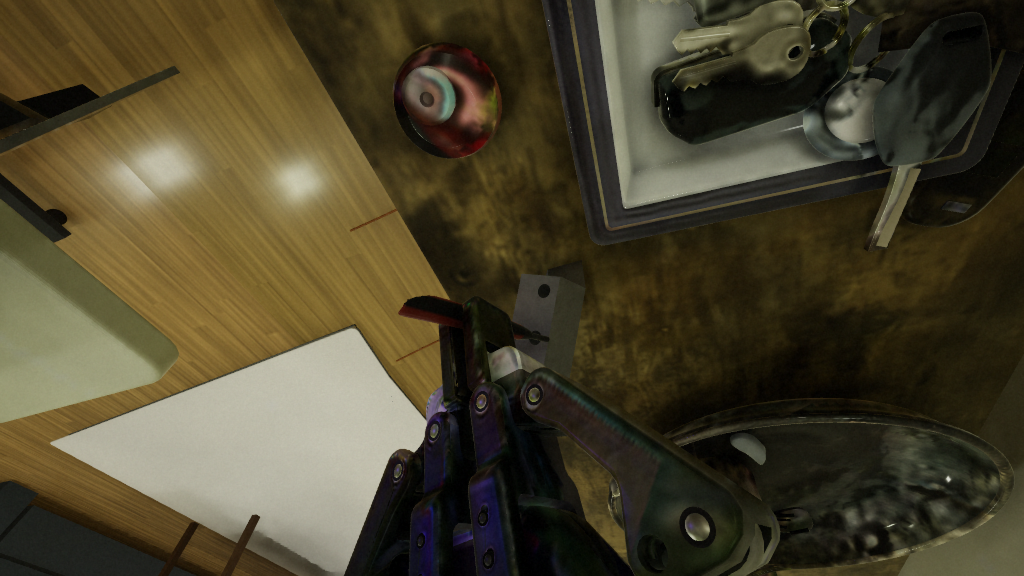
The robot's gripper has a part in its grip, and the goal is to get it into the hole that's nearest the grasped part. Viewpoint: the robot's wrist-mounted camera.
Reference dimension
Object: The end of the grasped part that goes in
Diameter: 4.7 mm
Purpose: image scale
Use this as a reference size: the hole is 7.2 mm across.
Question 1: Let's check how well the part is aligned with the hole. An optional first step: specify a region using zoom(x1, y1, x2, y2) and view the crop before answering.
zoom(510, 290, 610, 390)
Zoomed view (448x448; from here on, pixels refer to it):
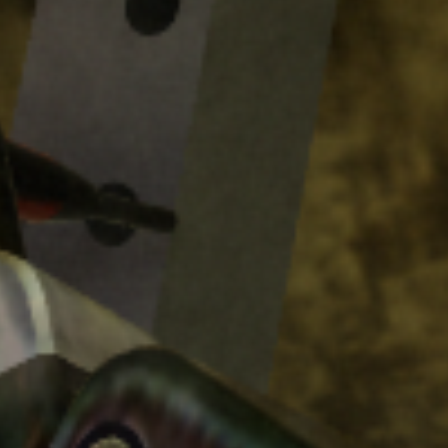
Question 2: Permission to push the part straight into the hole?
Not yet. Move the part 7.0 mm further from the camera. Then slide it straight in.
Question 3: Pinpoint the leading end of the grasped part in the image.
(166, 221)
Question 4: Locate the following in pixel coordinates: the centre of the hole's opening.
(112, 214)
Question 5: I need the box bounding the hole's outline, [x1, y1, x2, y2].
[85, 181, 140, 247]
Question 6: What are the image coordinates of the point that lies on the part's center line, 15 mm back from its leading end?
(90, 203)
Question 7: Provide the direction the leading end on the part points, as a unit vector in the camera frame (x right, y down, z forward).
[0.58, 0.22, 0.78]
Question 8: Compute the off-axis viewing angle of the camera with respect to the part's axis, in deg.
32
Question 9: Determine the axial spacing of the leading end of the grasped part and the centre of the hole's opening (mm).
0.0
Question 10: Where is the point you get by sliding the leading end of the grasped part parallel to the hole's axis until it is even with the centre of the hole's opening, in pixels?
(166, 221)
